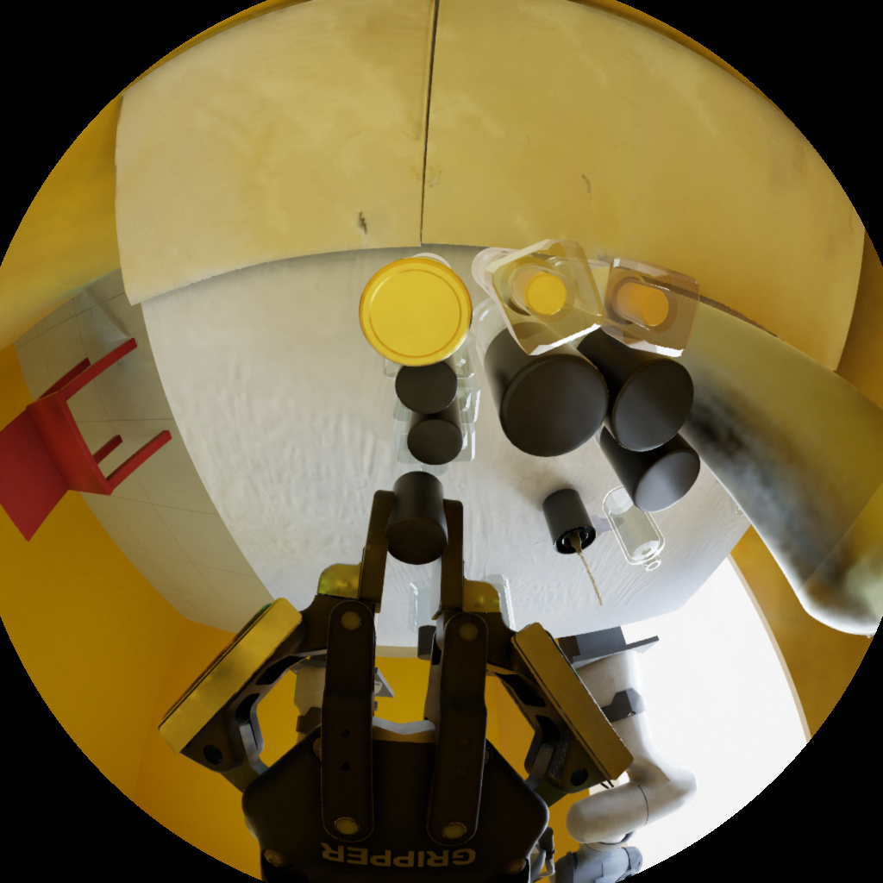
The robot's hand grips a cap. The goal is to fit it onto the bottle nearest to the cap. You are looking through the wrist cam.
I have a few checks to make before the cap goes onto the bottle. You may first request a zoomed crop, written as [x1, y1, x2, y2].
[330, 420, 540, 630]
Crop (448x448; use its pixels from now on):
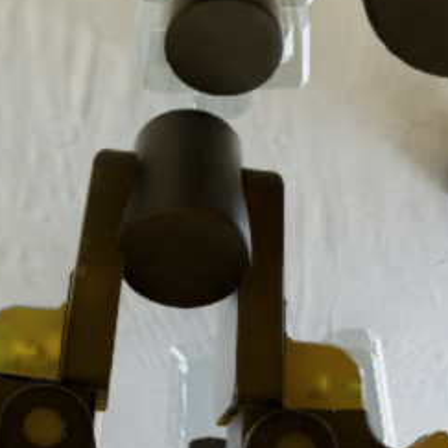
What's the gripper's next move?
Tilt the cap's back end 10° away from the camera, pivoting on its leading end. Shift the cap 6.0 mm right. Then slide it straight on.
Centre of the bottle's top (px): (222, 95)
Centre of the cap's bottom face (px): (187, 157)
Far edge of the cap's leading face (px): (187, 201)
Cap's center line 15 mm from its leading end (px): (185, 209)
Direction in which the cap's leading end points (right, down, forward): [-0.04, -0.41, 0.91]
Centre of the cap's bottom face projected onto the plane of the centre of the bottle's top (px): (192, 91)
